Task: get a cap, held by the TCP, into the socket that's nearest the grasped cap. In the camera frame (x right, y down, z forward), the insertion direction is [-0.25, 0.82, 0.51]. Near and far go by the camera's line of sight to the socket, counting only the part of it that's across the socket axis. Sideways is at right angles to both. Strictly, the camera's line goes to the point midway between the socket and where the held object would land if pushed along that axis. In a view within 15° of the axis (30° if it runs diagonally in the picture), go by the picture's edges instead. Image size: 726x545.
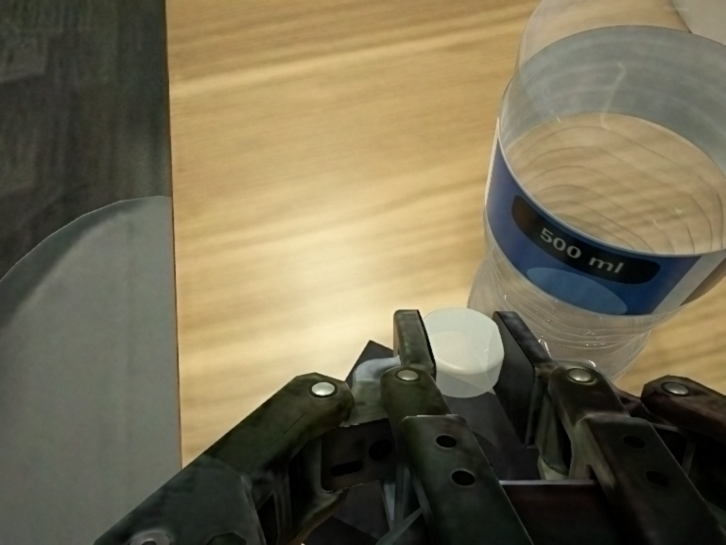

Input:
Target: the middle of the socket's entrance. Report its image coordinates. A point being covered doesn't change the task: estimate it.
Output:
[468, 459]

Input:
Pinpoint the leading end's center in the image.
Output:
[456, 362]

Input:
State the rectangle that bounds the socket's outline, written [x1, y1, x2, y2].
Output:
[429, 427, 508, 495]

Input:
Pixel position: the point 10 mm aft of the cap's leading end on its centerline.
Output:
[460, 338]

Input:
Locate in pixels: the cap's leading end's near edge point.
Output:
[440, 393]

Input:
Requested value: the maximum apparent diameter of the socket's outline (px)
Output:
87 px

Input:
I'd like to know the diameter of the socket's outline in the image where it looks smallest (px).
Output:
58 px

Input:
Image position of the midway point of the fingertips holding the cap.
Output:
[453, 338]

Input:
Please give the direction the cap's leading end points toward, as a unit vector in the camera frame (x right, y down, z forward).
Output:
[-0.02, 0.77, 0.64]

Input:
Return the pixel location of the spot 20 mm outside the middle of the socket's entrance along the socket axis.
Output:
[491, 415]

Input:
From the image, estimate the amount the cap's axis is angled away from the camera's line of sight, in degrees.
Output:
43 degrees

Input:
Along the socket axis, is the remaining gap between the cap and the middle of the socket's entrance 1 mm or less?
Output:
No

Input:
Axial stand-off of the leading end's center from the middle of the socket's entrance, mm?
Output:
33.9 mm

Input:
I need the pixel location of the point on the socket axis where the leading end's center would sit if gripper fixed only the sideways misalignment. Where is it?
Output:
[509, 382]

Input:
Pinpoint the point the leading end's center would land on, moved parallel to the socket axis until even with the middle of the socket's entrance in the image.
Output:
[420, 441]

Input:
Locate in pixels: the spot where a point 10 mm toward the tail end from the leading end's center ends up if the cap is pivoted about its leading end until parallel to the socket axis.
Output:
[468, 336]

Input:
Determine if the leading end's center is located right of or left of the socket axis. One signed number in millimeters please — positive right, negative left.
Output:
-15.8

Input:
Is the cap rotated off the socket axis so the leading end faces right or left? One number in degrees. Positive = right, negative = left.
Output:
+8

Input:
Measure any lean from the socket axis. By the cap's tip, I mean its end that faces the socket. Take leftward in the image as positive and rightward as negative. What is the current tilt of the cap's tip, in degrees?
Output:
-8°

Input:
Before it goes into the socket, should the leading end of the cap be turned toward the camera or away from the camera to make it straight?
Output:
toward
